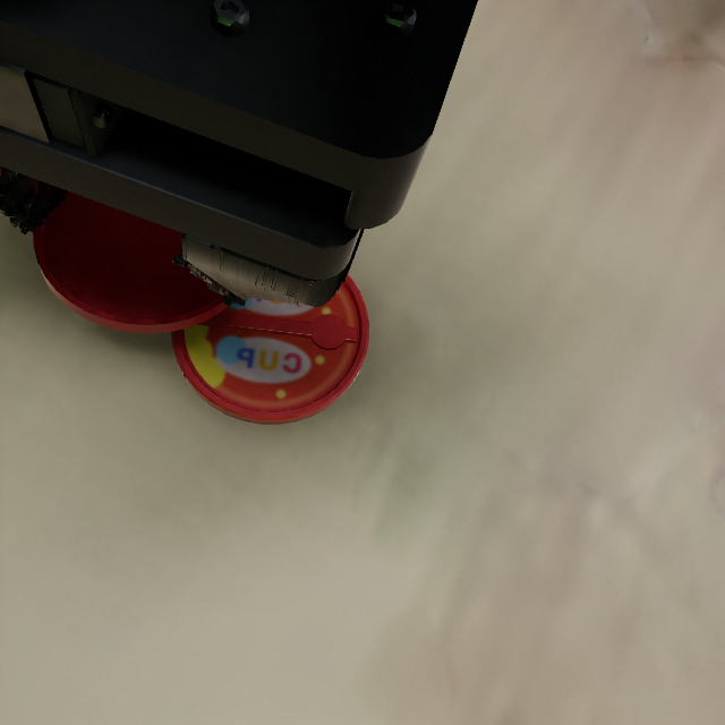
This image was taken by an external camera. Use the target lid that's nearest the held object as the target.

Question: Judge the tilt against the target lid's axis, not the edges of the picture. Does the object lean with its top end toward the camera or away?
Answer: away
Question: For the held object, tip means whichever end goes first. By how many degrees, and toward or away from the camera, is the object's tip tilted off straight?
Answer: 8 degrees, toward the camera.
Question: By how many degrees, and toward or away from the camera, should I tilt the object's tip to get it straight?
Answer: 8 degrees, away from the camera.
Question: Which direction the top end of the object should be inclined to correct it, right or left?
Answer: It should be inclined to the left.
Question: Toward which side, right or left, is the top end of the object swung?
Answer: right
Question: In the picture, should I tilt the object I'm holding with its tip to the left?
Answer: No
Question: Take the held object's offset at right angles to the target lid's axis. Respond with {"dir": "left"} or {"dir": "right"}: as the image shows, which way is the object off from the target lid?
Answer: {"dir": "left"}
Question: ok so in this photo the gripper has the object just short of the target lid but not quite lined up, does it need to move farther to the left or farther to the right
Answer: farther to the right
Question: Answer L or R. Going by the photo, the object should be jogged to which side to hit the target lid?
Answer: R
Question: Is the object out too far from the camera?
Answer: Yes
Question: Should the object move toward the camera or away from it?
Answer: toward
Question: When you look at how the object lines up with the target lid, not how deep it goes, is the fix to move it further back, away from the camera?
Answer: No
